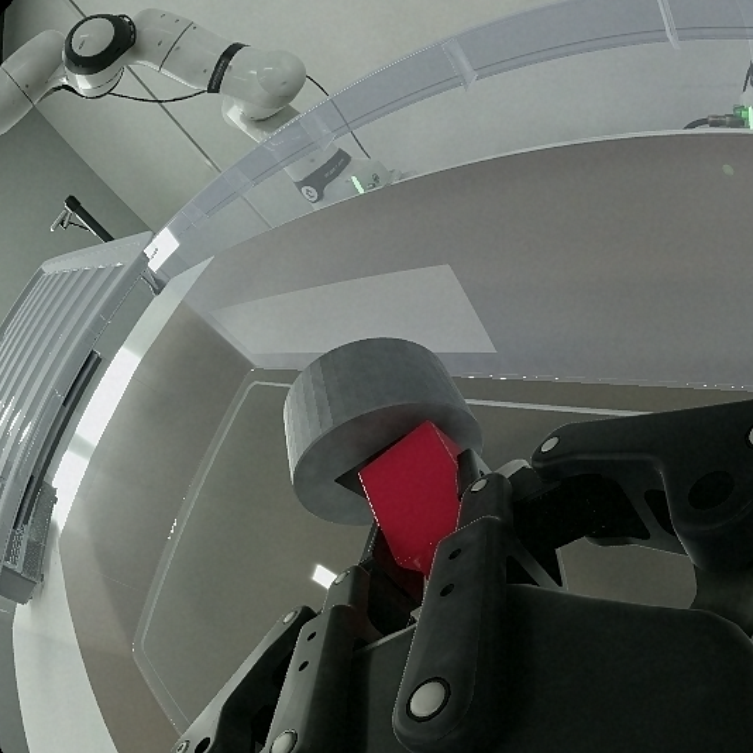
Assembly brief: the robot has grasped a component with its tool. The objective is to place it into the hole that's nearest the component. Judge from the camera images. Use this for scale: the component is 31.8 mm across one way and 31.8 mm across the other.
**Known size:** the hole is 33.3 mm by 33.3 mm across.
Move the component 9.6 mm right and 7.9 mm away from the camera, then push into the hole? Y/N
No. That move goes the wrong way. Tilt the component's rear end 4 degrees left, pivoting on its leading end. Shift the component 9.6 mm left and 7.9 mm away from the camera. Then guide it straight in.
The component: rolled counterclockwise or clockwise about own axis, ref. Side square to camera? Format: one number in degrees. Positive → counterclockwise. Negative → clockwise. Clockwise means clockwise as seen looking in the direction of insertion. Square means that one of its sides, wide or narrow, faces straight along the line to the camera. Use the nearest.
17
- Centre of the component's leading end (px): (415, 463)
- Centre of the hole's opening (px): (392, 474)
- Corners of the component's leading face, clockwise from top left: (356, 473), (428, 418), (467, 453), (404, 499)
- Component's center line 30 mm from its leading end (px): (449, 530)
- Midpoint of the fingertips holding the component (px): (440, 502)
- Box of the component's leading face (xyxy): [356, 418, 467, 499]
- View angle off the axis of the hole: 56 degrees
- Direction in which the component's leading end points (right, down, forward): [-0.40, -0.61, 0.68]
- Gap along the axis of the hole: 4.0 mm
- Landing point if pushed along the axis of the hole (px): (411, 455)
